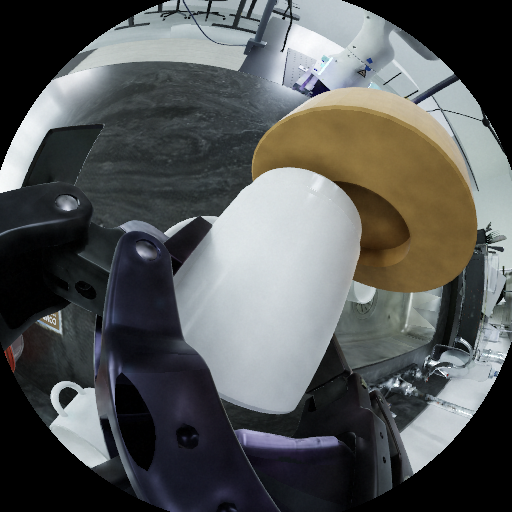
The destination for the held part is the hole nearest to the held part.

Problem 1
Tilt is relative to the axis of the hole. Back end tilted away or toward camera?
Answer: toward
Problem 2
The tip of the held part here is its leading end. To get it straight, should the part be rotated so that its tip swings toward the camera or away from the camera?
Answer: Toward the camera
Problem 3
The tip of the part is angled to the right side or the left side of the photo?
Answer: It is angled to the left side.
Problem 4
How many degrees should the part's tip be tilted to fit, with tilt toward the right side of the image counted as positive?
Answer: 6°
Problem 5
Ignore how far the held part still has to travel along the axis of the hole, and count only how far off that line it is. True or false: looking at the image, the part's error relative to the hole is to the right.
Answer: False
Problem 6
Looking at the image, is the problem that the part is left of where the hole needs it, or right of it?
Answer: It's left of it.
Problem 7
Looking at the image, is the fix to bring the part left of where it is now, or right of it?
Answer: The fix is to bring it right.
